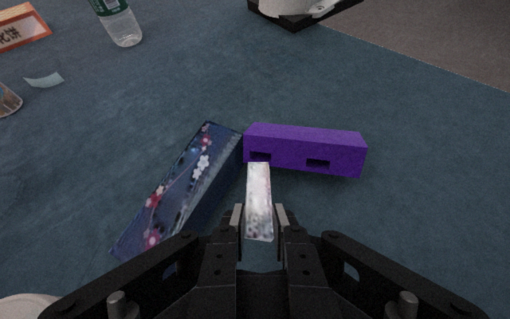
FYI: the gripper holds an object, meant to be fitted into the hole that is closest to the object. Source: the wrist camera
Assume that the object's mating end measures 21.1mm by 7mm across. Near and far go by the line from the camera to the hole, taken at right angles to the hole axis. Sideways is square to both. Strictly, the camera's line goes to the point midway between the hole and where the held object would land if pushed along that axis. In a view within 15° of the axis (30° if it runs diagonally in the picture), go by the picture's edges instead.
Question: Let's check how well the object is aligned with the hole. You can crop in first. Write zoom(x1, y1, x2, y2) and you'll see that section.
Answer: zoom(210, 140, 310, 240)
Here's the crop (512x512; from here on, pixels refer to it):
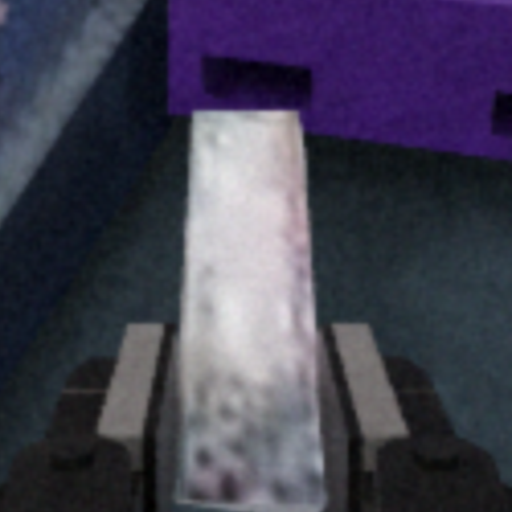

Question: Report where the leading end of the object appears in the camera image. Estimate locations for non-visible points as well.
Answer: (246, 124)

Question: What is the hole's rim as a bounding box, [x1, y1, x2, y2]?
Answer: [201, 55, 312, 110]

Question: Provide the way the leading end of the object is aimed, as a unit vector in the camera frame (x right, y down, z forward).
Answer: [0.01, -0.63, 0.78]

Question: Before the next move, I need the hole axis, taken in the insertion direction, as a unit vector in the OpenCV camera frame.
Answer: [0.24, -0.42, 0.88]

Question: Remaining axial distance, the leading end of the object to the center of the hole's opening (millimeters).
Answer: 19.0 mm

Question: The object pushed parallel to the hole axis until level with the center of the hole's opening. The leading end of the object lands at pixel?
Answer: (268, 84)

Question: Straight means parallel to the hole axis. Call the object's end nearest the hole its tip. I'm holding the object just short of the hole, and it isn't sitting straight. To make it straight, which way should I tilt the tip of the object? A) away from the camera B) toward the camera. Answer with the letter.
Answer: A

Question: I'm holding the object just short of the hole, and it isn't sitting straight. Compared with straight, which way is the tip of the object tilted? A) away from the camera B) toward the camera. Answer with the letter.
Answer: B

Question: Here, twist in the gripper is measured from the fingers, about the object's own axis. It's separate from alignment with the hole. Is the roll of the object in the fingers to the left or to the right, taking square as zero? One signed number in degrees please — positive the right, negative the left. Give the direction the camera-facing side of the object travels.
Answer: -0.8

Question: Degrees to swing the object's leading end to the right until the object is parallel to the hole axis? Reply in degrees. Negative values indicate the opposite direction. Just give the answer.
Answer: 17.6

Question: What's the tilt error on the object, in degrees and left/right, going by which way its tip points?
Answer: 17.6° left

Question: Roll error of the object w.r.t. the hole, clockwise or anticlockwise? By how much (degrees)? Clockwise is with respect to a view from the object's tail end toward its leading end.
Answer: anticlockwise, 0.7°

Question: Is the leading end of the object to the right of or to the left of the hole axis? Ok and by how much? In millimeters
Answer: right, 2.2 mm
